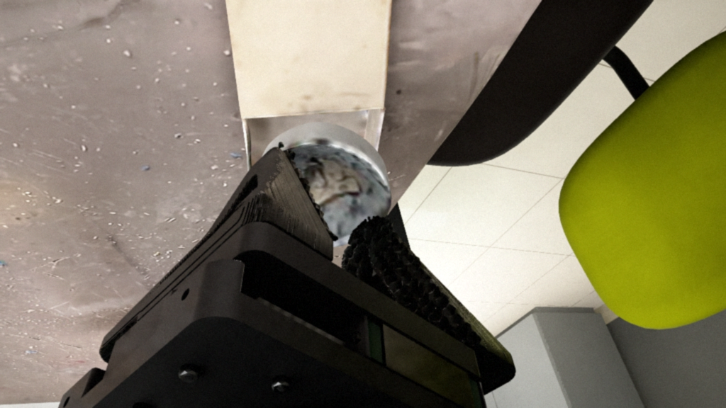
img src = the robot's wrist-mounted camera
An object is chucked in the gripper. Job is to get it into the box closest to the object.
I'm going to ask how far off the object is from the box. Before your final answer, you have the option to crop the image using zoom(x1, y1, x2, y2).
zoom(120, 10, 410, 300)
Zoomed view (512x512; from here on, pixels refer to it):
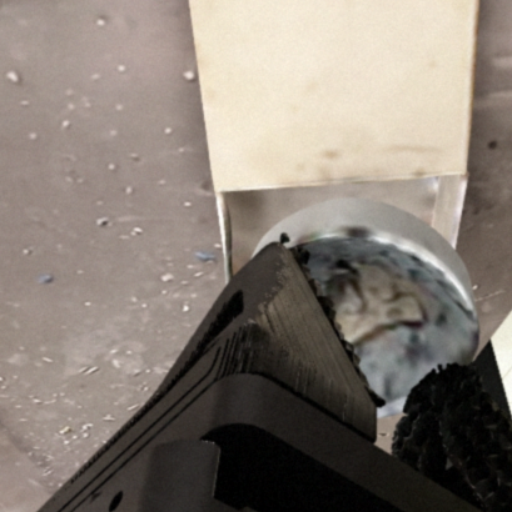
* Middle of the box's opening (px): [341, 262]
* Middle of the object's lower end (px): [364, 290]
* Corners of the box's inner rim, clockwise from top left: [221, 190], [461, 174], [437, 320], [238, 339]
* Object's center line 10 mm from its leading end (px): [360, 323]
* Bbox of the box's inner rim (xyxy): [221, 174, 461, 339]
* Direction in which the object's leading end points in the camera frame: [0.04, -0.71, 0.71]
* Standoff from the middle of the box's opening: 0.0158 m
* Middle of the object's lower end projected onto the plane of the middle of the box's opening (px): [354, 235]
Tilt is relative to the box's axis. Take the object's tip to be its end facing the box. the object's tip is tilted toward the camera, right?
no
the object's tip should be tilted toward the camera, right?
yes
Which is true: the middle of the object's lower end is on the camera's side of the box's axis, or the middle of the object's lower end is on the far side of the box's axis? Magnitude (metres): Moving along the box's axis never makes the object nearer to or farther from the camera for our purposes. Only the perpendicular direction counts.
0.0085 m to the camera's side
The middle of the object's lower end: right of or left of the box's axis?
Right
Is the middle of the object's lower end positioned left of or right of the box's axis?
Right
